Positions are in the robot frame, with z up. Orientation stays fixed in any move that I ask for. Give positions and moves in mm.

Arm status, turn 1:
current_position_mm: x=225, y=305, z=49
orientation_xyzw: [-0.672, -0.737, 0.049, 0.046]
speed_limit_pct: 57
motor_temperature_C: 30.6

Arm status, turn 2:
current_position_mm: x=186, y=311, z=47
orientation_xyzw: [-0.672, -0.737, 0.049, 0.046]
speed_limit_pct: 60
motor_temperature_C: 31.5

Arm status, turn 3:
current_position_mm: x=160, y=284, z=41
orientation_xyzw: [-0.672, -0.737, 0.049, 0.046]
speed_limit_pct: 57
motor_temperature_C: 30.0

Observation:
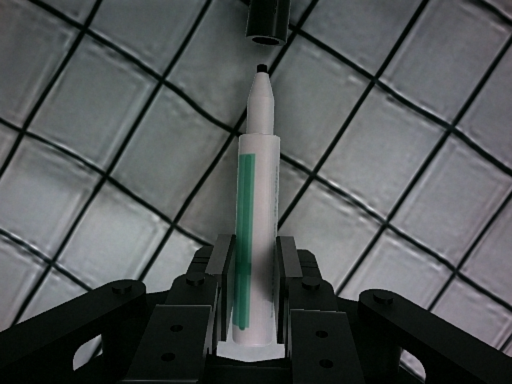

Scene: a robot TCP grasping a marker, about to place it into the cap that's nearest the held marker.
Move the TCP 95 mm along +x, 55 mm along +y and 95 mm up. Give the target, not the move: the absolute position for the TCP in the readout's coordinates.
x=255, y=339, z=136

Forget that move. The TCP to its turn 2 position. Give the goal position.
x=186, y=311, z=47

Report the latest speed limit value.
57%
